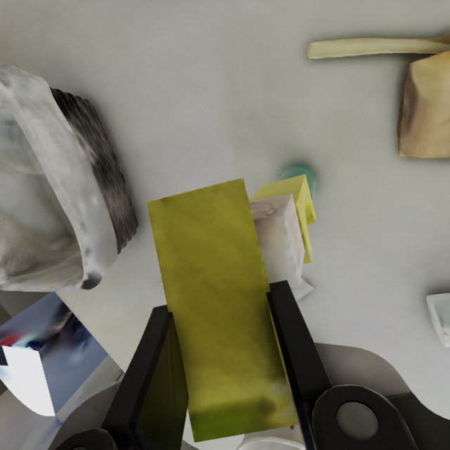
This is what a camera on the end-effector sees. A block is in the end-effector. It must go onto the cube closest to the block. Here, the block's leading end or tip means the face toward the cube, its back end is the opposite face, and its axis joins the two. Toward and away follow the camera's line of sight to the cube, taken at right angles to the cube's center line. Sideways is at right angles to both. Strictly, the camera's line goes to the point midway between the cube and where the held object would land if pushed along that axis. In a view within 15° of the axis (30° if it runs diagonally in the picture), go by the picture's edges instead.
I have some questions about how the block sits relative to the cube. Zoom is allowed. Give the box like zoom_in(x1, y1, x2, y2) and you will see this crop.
zoom_in(70, 160, 340, 430)
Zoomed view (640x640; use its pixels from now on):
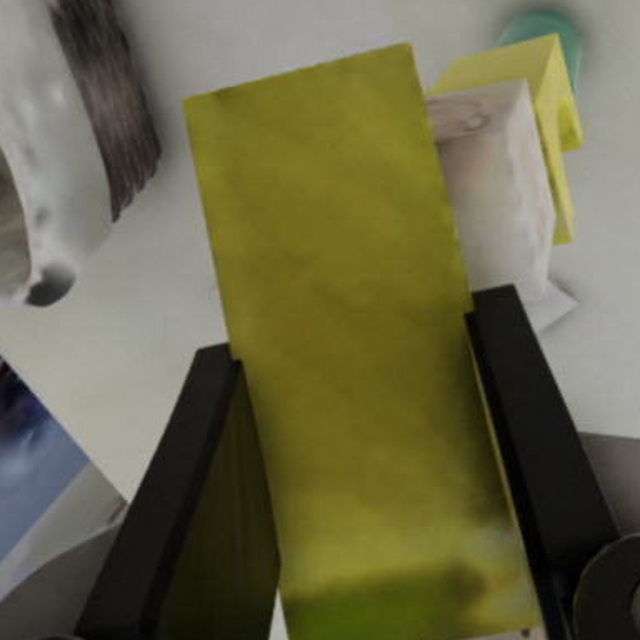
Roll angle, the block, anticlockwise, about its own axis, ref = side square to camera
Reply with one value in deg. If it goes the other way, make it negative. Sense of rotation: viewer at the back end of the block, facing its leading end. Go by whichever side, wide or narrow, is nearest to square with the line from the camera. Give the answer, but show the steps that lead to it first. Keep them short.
Across its leading end, its midline runs from (254, 301) to (459, 255)
Square to the camera, that would run from (249, 275) to (461, 282)
So it's rolled about 16° anticlockwise
Answer: 16
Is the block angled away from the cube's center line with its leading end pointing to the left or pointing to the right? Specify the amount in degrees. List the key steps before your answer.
Leading end at (355, 278)
20 mm back along its center line: (352, 372)
If it were straight, that would be at (295, 375)
The difference has a component of 48.4 px to the right
At about 9.14 px/mm, that's 48.4 / 9.14 = 5.3 mm
Its back end leans asin(5.3 / 20) = 15° that way, so its leading end points to the left
Answer: Left, 15°
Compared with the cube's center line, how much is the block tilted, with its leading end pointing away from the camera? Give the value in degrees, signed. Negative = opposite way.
11
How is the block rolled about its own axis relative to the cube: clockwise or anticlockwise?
Clockwise
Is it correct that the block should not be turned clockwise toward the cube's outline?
Yes
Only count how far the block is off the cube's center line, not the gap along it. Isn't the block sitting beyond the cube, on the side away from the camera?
Yes
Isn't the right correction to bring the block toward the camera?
Yes
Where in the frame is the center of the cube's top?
(433, 229)
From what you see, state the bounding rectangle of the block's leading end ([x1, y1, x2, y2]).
[181, 40, 500, 465]
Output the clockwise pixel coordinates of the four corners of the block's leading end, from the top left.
(181, 98), (409, 40), (500, 428), (313, 465)
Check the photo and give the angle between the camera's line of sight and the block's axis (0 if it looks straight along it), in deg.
30°
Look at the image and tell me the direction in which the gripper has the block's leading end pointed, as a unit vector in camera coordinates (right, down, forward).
[0.00, -0.33, 0.94]
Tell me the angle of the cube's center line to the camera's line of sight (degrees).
32°
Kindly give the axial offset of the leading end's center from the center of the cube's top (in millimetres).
16.3 mm
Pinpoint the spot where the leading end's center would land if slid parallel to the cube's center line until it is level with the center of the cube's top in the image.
(390, 223)
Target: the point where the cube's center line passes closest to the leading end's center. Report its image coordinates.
(405, 286)
